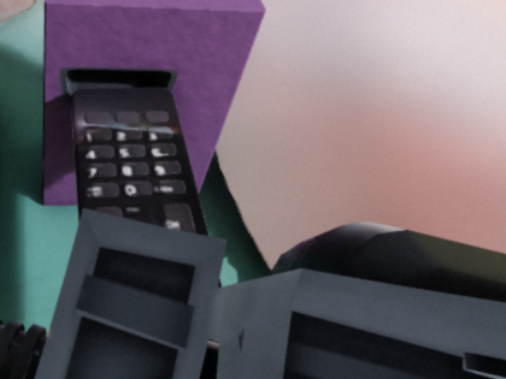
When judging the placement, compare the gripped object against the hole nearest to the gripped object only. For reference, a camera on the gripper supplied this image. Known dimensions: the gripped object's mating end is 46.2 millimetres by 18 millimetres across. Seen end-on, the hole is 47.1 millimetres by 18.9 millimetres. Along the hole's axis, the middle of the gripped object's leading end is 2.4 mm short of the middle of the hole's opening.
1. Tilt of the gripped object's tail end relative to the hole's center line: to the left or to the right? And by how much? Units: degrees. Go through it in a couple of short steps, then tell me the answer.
Leading end at [120, 99]
50 mm back along its center line: [134, 190]
If it were straight, that would be at [132, 186]
The difference has a component of 1.3 px to the right
At about 2.55 px/mm, that's 1.3 / 2.55 = 0.5 mm
Its tail end leans asin(0.5 / 50) = 1° that way, so its leading end points to the left
Final answer: right, 1°

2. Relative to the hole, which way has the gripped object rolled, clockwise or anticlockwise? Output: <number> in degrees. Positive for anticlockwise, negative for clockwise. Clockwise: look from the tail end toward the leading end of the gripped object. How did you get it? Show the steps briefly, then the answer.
Across its leading end, its midline runs from [74, 99] to [164, 98]
Matched to the hole, that would run from [74, 99] to [164, 99]
So it's rolled about 2° anticlockwise
Final answer: 2

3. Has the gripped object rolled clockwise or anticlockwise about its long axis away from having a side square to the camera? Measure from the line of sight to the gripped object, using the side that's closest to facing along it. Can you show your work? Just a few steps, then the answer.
Across its leading end, its midline runs from [74, 99] to [164, 98]
Square to the camera, that would run from [75, 106] to [165, 92]
So it's rolled about 11° clockwise
Final answer: clockwise

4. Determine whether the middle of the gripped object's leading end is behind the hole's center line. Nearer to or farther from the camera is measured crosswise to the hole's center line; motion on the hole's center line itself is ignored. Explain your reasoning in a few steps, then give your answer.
Leading end at [120, 99], hole at [117, 86]
Gap along the axis ≈ 2.4 mm
Pushed straight in, it lands at [119, 95]
Its miss has a component of 9.5 px away from the viewer
Scale that way ≈ 1.6 px/mm
Offset = 9.5 / 1.6 = 5.9 mm
Final answer: yes

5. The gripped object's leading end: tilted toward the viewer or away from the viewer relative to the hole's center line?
toward

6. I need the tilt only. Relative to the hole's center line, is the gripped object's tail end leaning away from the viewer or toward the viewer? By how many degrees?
away, 3°
